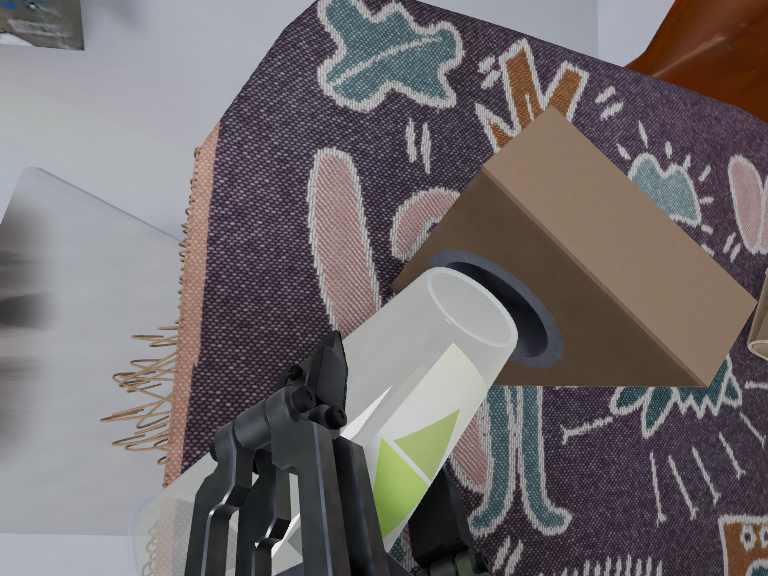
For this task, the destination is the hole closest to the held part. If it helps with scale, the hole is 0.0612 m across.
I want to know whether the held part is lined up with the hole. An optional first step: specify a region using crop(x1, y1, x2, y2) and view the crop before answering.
crop(260, 100, 610, 450)
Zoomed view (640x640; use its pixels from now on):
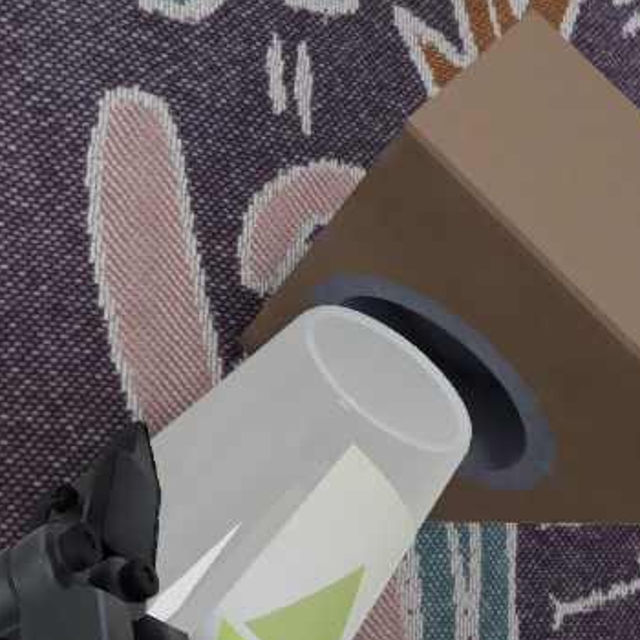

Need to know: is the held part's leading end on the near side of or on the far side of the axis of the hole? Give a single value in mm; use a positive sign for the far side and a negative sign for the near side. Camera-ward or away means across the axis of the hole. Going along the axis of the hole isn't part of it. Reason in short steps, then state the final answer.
Leading end at [381, 374], hole at [417, 386]
Gap along the axis ≈ 3.3 mm
Pushed straight in, it lands at [389, 366]
Its miss has a component of 3.8 px to the far side
Scale that way ≈ 1.67 px/mm
Offset = 3.8 / 1.67 = 2.3 mm
So: 2.3

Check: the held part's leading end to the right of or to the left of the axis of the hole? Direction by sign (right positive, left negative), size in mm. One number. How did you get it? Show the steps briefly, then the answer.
Leading end at [381, 374], hole at [417, 386]
Gap along the axis ≈ 3.3 mm
Pushed straight in, it lands at [389, 366]
Its miss has a component of 34.4 px left
Scale that way ≈ 3.82 px/mm
Offset = 34.4 / 3.82 = 9.0 mm
So: -9.0

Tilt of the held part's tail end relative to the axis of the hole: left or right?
Right

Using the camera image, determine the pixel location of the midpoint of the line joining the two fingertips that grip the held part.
[214, 514]

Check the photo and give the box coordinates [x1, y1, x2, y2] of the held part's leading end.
[305, 301, 472, 443]

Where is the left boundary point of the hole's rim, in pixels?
[331, 310]

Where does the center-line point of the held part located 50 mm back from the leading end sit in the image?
[262, 516]

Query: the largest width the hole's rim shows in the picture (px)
240 px

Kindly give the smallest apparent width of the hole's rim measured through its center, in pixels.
106 px

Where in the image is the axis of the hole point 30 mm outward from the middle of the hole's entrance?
[345, 465]

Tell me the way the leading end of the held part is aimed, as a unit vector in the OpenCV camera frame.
[0.66, -0.69, 0.31]
